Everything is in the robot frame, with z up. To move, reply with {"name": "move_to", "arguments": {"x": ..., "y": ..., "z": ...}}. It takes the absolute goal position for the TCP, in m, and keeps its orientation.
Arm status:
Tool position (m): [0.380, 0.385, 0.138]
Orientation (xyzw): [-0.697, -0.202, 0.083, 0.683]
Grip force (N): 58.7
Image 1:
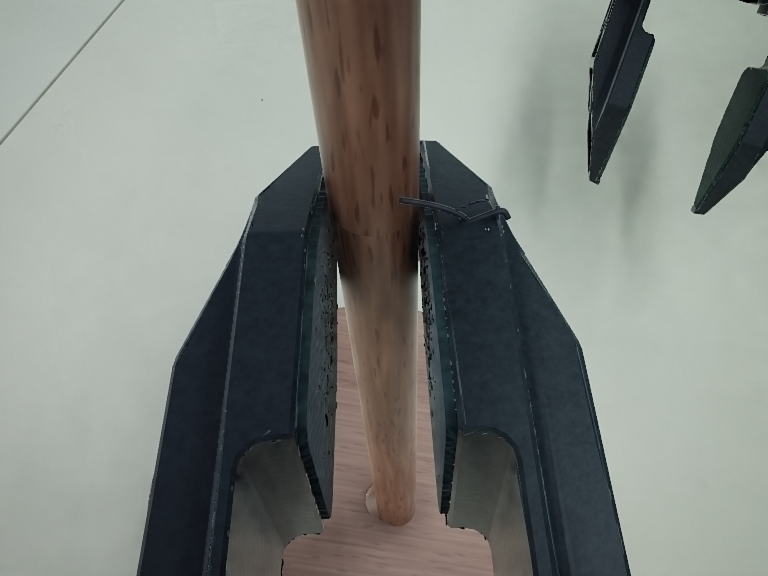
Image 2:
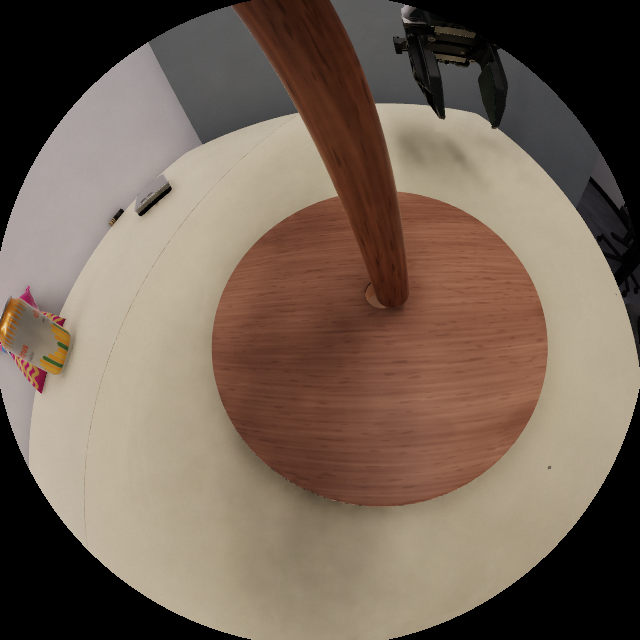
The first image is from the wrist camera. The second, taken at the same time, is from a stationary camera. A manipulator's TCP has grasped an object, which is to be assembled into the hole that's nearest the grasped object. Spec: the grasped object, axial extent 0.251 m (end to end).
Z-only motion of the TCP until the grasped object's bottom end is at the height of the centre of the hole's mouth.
{"name": "move_to", "arguments": {"x": 0.380, "y": 0.385, "z": 0.134}}
